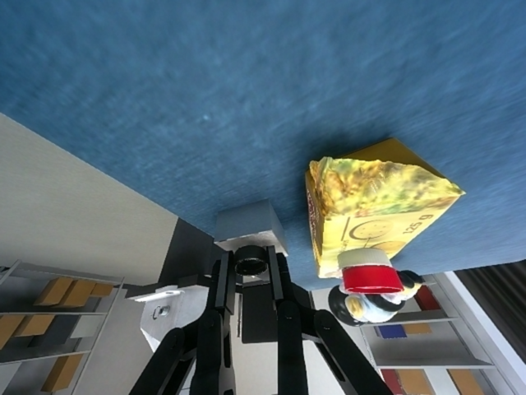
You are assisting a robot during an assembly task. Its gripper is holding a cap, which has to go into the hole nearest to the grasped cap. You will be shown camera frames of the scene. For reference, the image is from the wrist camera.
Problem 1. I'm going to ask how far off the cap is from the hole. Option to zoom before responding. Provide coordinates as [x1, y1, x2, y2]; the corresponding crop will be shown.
[180, 200, 280, 300]
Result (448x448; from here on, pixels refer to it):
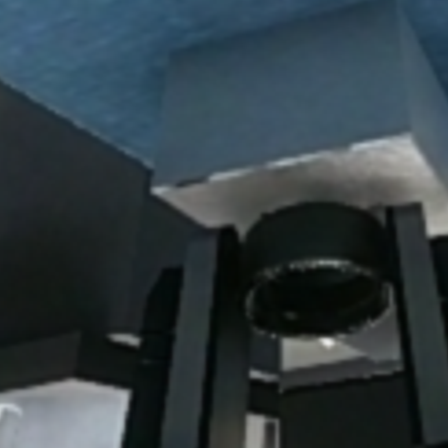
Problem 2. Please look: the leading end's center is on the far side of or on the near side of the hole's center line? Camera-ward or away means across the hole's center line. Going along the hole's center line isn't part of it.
near side
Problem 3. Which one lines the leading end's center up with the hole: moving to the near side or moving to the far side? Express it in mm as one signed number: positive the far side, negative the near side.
+8.5
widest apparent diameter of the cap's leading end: 147 px
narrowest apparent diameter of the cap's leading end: 80 px
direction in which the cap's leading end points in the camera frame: [-0.08, -0.63, 0.77]
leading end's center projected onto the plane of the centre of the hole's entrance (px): (315, 209)
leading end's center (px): (315, 240)
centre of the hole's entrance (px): (326, 225)
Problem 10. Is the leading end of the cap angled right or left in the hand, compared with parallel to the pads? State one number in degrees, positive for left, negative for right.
0
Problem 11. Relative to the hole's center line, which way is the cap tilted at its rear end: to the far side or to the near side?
near side
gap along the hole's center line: 5.8 mm
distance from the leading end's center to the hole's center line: 8.8 mm
